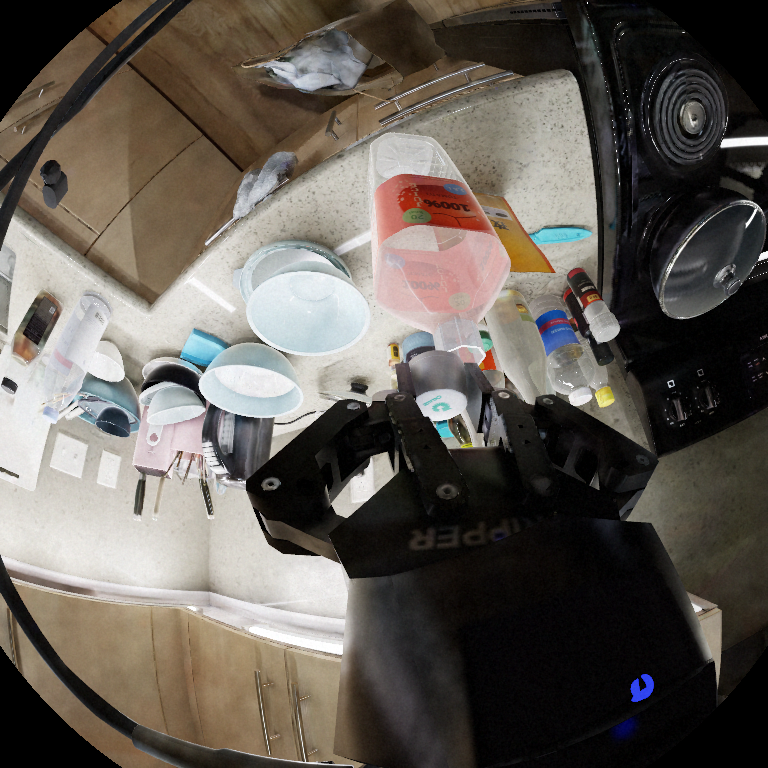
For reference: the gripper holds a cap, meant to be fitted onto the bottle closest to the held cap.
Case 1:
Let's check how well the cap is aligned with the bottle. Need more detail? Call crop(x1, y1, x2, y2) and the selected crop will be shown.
crop(370, 290, 560, 480)
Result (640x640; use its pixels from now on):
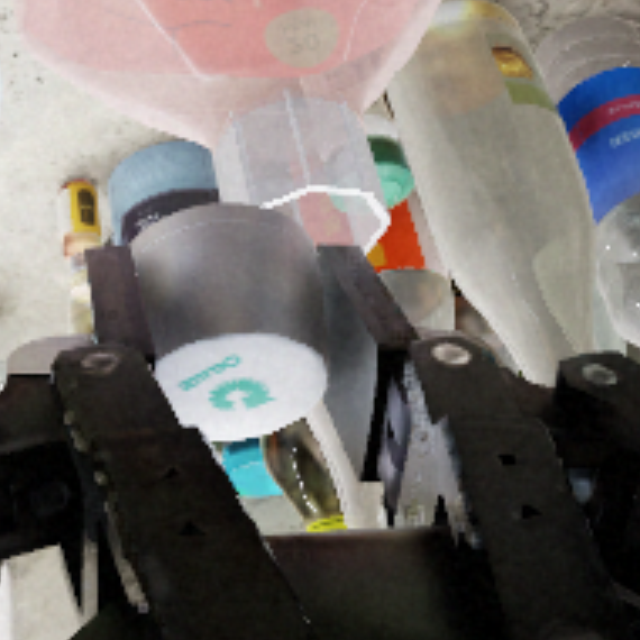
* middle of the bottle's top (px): (310, 234)
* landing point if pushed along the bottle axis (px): (212, 244)
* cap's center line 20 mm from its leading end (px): (231, 373)
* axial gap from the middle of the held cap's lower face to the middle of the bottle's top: 5.3 mm
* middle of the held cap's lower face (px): (217, 271)

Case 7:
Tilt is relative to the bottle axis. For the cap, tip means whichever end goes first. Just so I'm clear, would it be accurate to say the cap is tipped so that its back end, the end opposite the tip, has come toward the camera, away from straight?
Yes
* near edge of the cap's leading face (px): (199, 203)

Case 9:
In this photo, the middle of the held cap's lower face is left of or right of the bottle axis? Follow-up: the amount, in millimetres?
left, 16.2 mm

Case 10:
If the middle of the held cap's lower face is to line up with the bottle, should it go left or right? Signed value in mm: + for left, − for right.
-16.2
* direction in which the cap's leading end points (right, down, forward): [-0.01, -0.79, 0.61]
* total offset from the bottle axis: 16.5 mm
